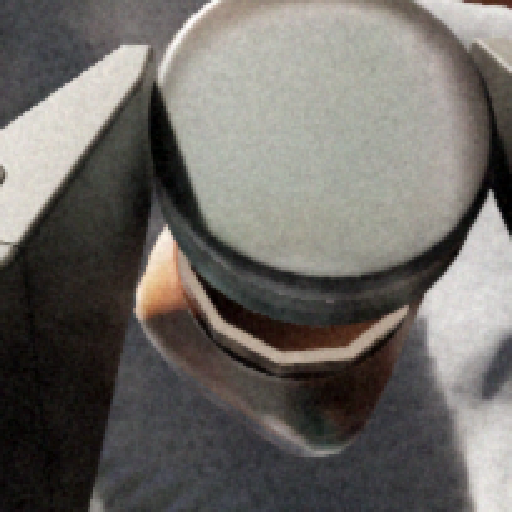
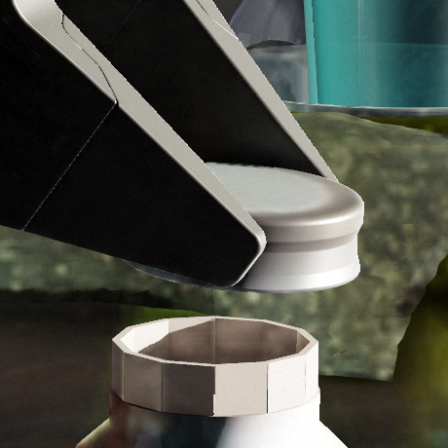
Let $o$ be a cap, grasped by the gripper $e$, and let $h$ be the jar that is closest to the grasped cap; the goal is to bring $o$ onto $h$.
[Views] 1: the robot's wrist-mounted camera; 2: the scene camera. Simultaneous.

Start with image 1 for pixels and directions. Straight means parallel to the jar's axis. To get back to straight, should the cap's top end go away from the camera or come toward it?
Toward

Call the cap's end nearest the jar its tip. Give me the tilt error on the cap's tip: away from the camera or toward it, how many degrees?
Toward the camera, 4.1°

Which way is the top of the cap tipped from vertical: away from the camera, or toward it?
away

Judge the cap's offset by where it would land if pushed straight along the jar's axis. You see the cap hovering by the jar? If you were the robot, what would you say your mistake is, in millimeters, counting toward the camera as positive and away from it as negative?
-4.6 mm
